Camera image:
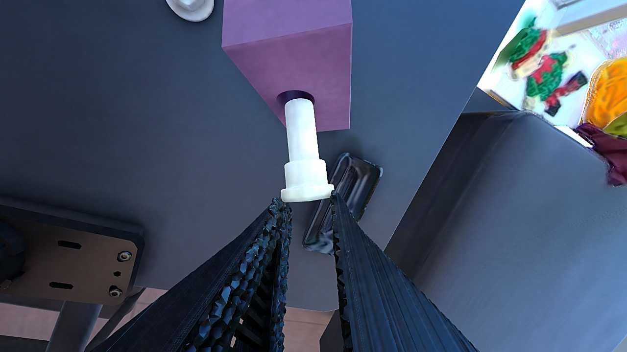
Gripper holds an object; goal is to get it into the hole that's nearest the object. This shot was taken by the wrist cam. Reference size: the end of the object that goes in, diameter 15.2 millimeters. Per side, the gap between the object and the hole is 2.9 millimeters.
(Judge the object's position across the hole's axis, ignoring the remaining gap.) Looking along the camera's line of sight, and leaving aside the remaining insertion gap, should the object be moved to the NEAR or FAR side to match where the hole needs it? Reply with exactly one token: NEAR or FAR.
FAR
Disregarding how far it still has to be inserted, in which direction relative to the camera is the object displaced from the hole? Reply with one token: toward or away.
toward
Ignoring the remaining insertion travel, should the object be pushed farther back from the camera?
Yes.
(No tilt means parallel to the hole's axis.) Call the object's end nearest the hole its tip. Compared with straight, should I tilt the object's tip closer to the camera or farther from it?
Farther from the camera.
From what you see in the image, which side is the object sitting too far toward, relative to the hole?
The right
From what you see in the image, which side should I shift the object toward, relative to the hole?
The left
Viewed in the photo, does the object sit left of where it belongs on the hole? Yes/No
No
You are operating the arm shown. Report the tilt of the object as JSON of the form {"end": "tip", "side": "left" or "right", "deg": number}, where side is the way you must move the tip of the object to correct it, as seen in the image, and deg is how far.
{"end": "tip", "side": "right", "deg": 5}
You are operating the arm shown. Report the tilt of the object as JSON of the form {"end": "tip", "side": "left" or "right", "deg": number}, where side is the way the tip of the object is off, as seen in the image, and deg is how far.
{"end": "tip", "side": "left", "deg": 5}
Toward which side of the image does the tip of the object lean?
Left
